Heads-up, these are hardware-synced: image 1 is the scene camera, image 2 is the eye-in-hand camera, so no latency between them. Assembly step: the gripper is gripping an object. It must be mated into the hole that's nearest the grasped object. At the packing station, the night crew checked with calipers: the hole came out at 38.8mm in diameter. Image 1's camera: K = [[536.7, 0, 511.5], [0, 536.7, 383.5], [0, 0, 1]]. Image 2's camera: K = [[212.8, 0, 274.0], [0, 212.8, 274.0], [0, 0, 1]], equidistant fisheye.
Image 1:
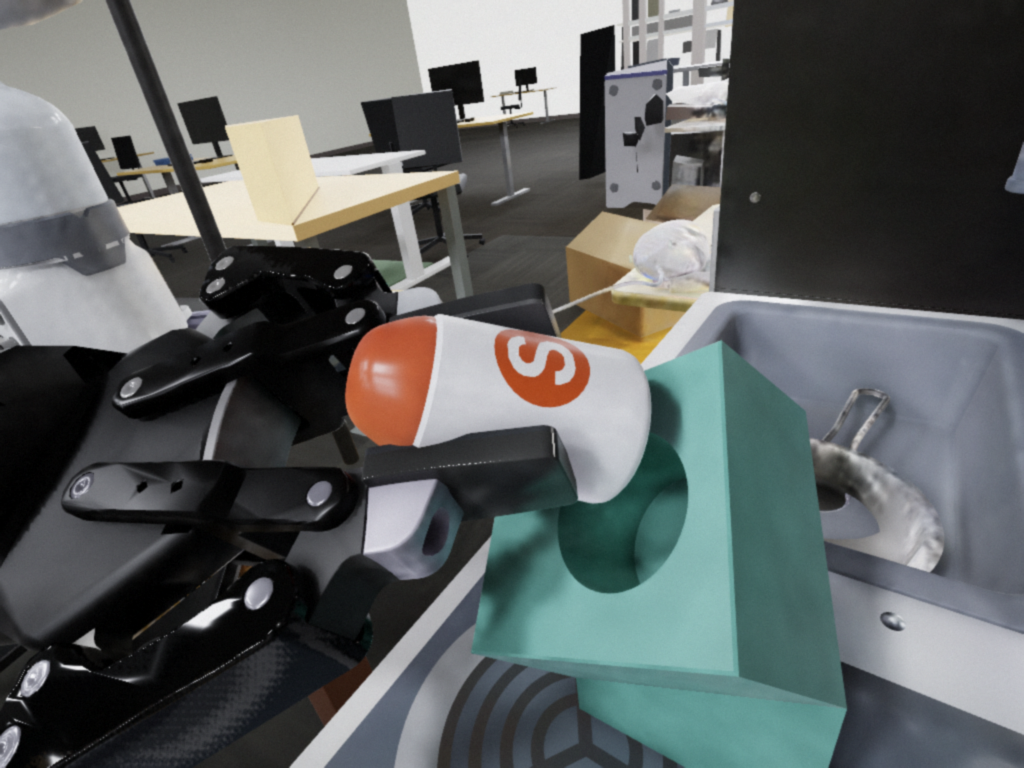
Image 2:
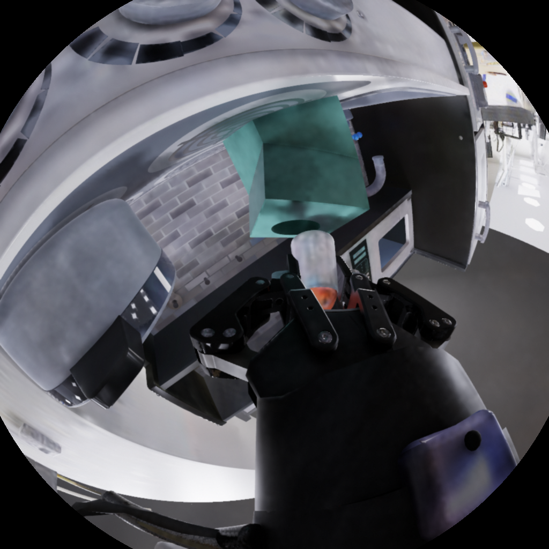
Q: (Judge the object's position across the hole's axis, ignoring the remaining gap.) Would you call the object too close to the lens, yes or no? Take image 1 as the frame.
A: No
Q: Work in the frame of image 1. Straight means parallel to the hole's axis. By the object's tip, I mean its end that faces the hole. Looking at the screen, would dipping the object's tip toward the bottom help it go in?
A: Yes
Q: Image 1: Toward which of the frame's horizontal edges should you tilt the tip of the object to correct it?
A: Toward the bottom edge
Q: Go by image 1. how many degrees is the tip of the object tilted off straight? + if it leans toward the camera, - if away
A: +12°
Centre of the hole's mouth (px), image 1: (616, 506)
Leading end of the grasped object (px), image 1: (610, 426)
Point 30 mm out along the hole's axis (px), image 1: (521, 460)
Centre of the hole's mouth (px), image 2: (295, 228)
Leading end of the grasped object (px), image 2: (312, 241)
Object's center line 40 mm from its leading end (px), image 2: (316, 287)
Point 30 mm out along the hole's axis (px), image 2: (298, 265)
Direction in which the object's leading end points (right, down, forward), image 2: [0.00, -0.91, 0.42]
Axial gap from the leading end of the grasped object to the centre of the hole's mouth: 10 mm
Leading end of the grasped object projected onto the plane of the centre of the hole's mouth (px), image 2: (311, 230)
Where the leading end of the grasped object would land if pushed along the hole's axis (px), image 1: (636, 442)
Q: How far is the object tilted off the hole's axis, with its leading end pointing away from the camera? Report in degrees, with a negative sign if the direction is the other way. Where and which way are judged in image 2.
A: +20
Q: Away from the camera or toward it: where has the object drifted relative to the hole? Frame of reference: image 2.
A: Away from it
